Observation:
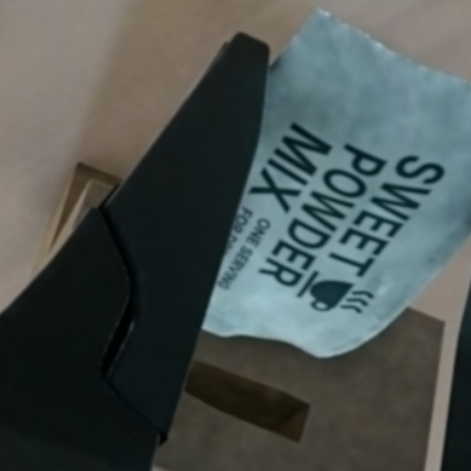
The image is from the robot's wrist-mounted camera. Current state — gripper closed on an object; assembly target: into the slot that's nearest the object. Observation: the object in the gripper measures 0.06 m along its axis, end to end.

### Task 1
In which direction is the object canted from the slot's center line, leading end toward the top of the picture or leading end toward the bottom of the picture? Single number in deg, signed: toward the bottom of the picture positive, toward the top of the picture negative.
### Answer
6.8

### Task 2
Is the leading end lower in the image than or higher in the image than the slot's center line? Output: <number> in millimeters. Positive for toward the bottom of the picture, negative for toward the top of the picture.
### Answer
-3.0

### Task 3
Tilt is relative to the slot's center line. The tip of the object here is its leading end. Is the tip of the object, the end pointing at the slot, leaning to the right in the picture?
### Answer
No

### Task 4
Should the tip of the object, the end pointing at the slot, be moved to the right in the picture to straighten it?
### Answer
Yes

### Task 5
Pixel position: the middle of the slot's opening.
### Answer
(202, 381)

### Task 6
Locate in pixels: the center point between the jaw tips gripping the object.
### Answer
(383, 130)

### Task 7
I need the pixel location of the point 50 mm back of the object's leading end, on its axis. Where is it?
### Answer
(405, 124)

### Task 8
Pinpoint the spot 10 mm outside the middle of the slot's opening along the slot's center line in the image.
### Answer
(224, 360)

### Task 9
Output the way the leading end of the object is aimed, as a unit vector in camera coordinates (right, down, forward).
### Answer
[-0.43, 0.60, 0.67]

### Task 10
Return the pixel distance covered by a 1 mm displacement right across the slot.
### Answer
6.5

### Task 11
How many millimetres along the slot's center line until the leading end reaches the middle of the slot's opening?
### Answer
15.9 mm

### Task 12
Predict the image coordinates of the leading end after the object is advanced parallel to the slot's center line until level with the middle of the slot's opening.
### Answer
(177, 357)

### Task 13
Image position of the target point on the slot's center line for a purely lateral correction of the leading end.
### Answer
(239, 347)
